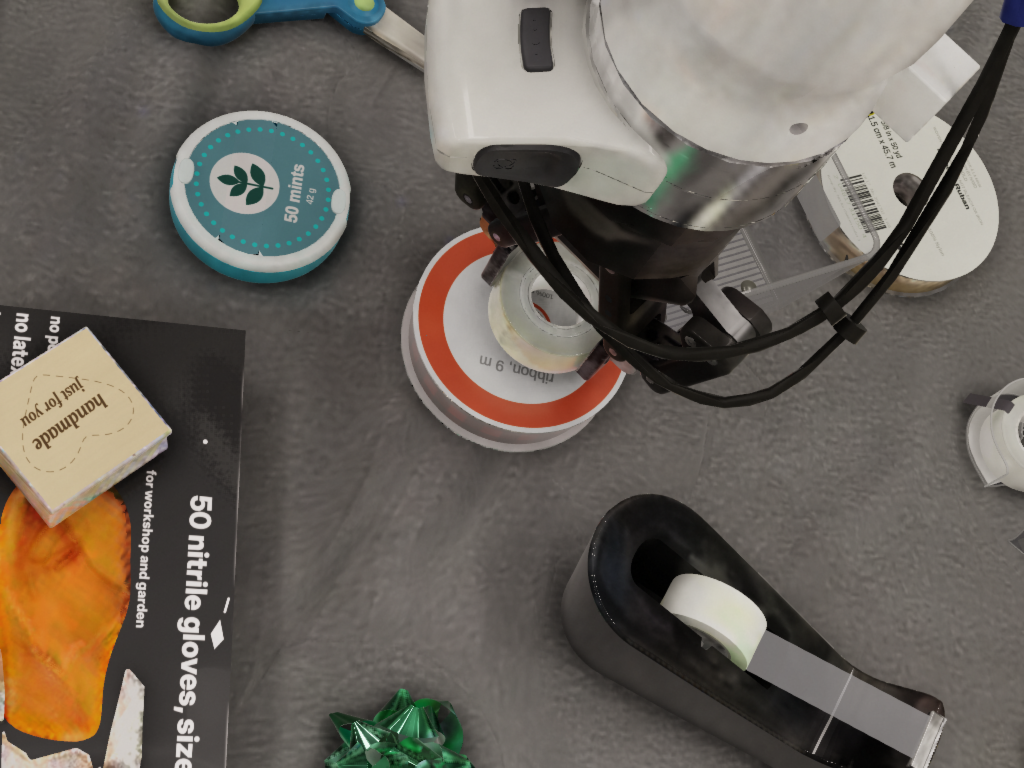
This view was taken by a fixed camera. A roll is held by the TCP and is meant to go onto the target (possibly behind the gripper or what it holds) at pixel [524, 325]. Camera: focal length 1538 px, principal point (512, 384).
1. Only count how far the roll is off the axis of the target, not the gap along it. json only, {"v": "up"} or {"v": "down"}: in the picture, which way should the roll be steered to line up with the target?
{"v": "up"}
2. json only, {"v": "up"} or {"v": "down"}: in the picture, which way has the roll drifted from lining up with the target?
{"v": "down"}
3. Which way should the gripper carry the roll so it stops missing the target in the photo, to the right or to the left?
It should carry it to the left.
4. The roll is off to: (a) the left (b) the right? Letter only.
b
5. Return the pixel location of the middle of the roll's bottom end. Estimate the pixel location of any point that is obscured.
(551, 318)
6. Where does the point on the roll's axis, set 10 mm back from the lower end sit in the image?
(558, 309)
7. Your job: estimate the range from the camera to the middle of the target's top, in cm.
67.0 cm
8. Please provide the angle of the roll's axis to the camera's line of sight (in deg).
30.4
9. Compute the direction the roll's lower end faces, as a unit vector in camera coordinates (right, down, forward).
[-0.27, 0.37, 0.89]
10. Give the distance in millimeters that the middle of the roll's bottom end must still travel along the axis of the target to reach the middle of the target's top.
12.4 mm
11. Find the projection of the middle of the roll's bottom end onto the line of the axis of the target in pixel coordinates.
(532, 314)
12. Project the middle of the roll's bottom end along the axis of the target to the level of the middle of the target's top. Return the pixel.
(542, 330)
